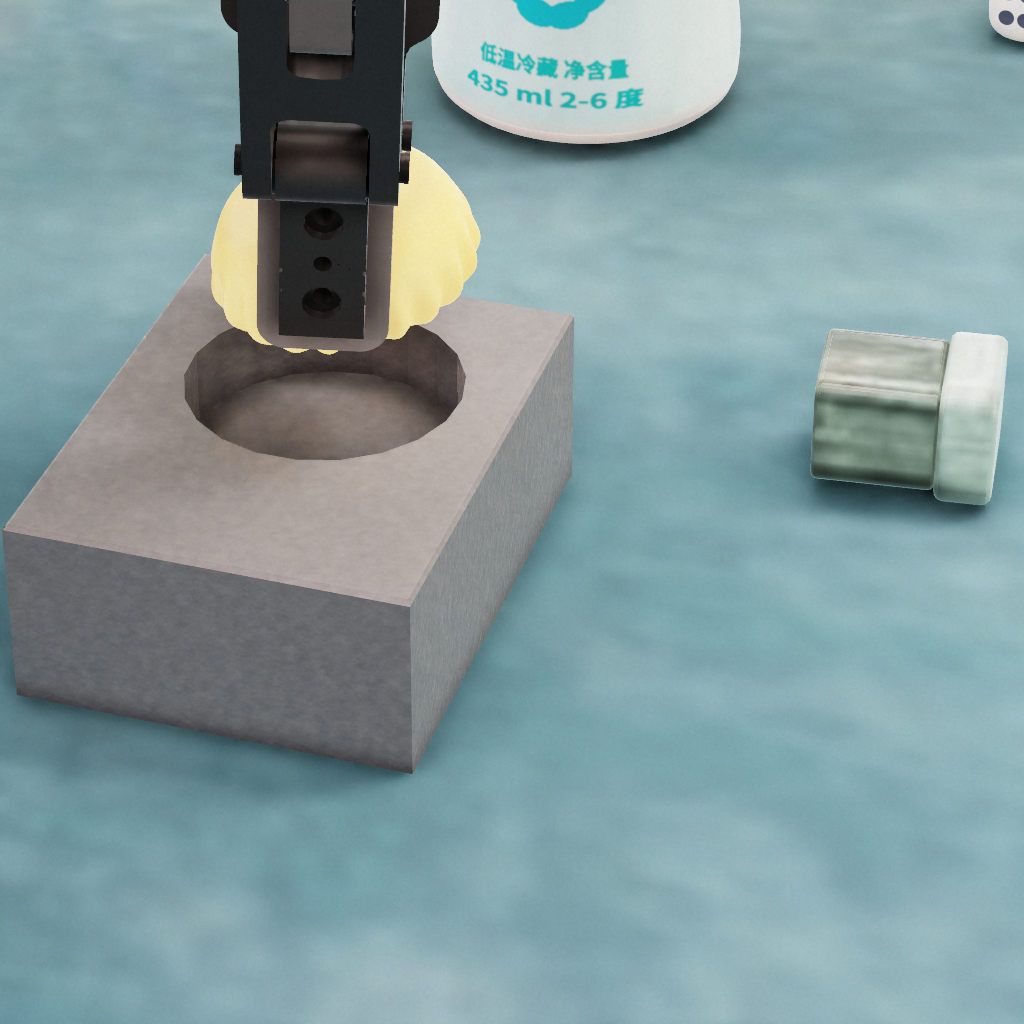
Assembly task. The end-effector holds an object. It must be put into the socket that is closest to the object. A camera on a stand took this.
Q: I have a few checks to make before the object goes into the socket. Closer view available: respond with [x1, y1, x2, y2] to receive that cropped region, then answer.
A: [30, 140, 640, 750]
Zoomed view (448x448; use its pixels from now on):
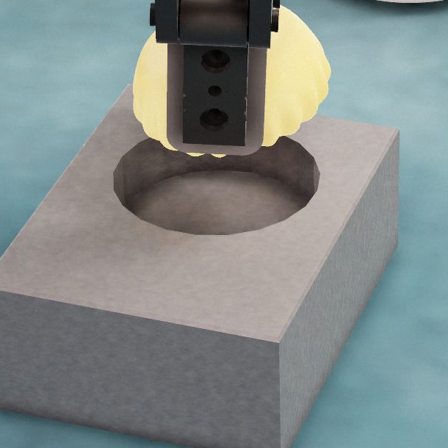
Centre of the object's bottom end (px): (235, 103)
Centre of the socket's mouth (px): (216, 177)
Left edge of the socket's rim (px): (112, 179)
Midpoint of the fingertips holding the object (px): (220, 67)
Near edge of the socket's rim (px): (217, 235)
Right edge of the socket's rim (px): (320, 174)
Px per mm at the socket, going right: 4.2
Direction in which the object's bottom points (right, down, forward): [0.17, 0.76, 0.62]

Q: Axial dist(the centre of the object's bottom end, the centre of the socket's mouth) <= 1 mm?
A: No
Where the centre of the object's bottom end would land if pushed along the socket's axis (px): (237, 158)

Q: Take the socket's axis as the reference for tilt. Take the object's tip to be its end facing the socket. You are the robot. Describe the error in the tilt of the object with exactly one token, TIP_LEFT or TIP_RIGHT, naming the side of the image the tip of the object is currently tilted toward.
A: TIP_RIGHT

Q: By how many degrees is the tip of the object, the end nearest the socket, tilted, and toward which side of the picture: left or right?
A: 10° to the right

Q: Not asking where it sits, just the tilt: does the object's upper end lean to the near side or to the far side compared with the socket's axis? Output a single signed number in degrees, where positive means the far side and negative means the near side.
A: -4

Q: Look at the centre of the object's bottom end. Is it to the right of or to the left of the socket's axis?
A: Right

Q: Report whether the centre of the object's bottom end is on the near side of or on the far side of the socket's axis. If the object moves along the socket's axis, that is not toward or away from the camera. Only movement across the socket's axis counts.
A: Far side

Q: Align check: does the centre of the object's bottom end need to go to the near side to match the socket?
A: Yes
